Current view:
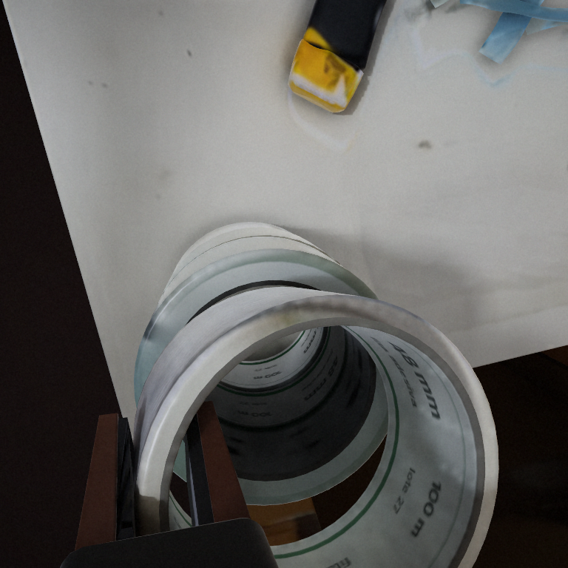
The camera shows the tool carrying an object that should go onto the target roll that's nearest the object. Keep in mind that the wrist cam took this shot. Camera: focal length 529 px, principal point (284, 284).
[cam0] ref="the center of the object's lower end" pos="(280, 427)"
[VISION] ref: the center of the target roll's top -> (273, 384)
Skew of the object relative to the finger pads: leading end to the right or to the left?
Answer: Left

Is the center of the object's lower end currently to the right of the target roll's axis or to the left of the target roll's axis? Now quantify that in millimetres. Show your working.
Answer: Leading end at (280, 427), target roll at (273, 384)
Gap along the axis ≈ 36.1 mm
Pushed straight on, it lands at (269, 385)
Its miss has a component of 4.0 px to the left
Scale that way ≈ 2.6 px/mm
Offset = 4.0 / 2.6 = 1.5 mm
Answer: 1.5 mm left

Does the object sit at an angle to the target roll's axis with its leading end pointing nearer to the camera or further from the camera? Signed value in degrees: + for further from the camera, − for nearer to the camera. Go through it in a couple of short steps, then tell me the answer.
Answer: Leading end at (280, 427)
30 mm back along its center line: (311, 461)
If it were straight, that would be at (293, 479)
The difference has a component of 11.1 px nearer to the camera
At about 3.42 px/mm, that's 11.1 / 3.42 = 3.2 mm
Its back end leans asin(3.2 / 30) = 6° that way, so its leading end points further from the camera
Answer: 6

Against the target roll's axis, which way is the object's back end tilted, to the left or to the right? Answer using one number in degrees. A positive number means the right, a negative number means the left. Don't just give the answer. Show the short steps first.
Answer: Leading end at (280, 427)
30 mm back along its center line: (311, 461)
If it were straight, that would be at (293, 479)
The difference has a component of 21.7 px to the right
At about 3.8 px/mm, that's 21.7 / 3.8 = 5.7 mm
Its back end leans asin(5.7 / 30) = 11° that way, so its leading end points to the left
Answer: 11

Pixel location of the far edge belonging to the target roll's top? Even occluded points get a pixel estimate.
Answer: (304, 501)

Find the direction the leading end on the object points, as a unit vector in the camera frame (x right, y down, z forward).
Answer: [-0.28, -0.04, 0.96]

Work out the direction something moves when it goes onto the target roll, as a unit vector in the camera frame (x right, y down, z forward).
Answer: [-0.12, -0.19, 0.97]
